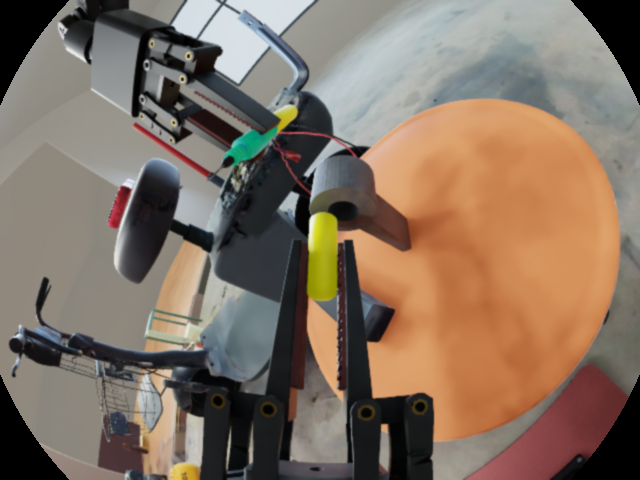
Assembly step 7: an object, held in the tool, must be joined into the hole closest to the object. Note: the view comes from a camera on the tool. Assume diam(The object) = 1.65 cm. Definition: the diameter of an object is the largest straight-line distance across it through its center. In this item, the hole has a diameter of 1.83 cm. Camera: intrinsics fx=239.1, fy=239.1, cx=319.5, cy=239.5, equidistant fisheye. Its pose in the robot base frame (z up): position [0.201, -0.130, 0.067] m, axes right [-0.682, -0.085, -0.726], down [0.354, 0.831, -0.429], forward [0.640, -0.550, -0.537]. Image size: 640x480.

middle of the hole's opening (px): (343, 211)
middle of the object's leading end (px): (323, 220)
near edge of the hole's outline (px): (344, 201)
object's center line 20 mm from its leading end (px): (322, 248)
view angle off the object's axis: 52°
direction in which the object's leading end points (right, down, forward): [0.03, -0.84, 0.55]
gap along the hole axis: 3.2 mm
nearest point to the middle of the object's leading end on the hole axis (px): (343, 215)
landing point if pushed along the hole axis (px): (323, 216)
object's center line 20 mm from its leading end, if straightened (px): (320, 248)

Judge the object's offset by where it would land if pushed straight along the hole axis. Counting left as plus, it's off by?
11.5 mm

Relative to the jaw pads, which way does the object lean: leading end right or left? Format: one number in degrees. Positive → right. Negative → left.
0

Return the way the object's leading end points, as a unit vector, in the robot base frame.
[0.04, -1.00, 0.05]

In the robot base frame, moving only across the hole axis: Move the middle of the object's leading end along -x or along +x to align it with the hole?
-x

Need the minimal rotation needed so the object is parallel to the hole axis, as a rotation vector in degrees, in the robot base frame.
[3, 0, -2]

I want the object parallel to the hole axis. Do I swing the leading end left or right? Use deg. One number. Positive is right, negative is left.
3

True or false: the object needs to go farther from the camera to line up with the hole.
False

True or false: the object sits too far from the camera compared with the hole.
True
